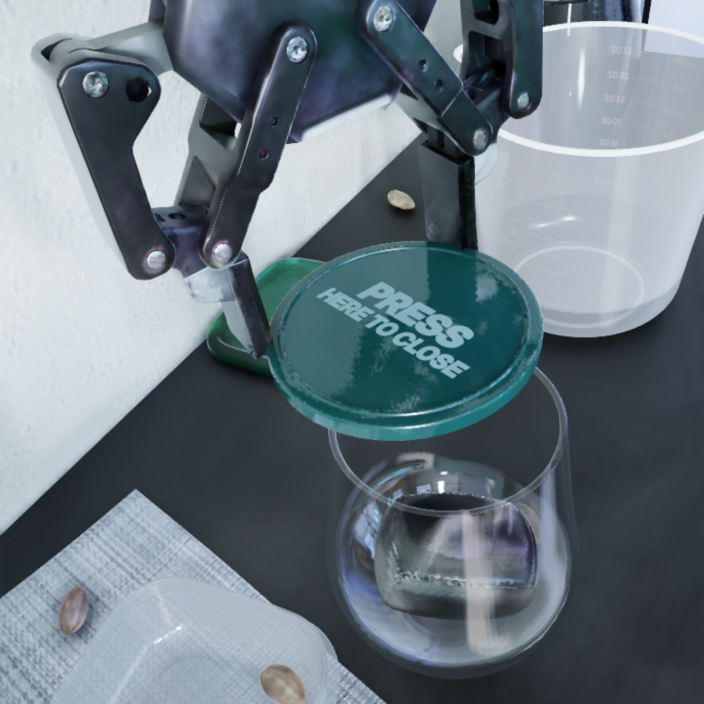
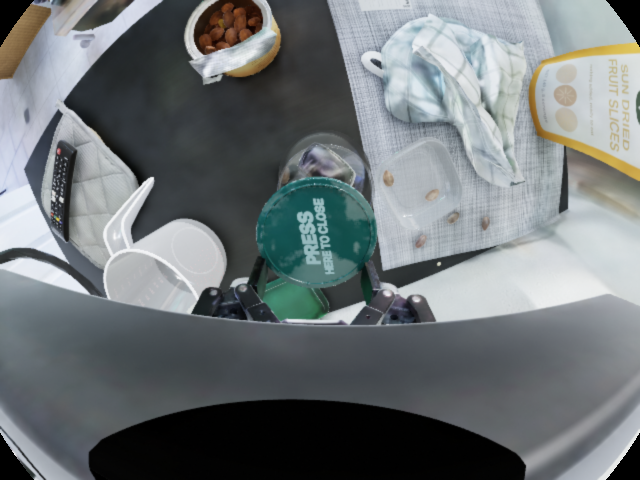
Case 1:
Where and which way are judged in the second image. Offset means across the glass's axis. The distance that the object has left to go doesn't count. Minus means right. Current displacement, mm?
7.4 mm
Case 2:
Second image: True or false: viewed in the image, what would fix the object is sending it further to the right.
True
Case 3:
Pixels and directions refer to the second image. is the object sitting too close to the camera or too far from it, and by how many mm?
too far from the camera, 29.5 mm
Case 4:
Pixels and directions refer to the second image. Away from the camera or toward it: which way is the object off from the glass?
away
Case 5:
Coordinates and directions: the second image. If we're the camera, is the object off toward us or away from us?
away from us
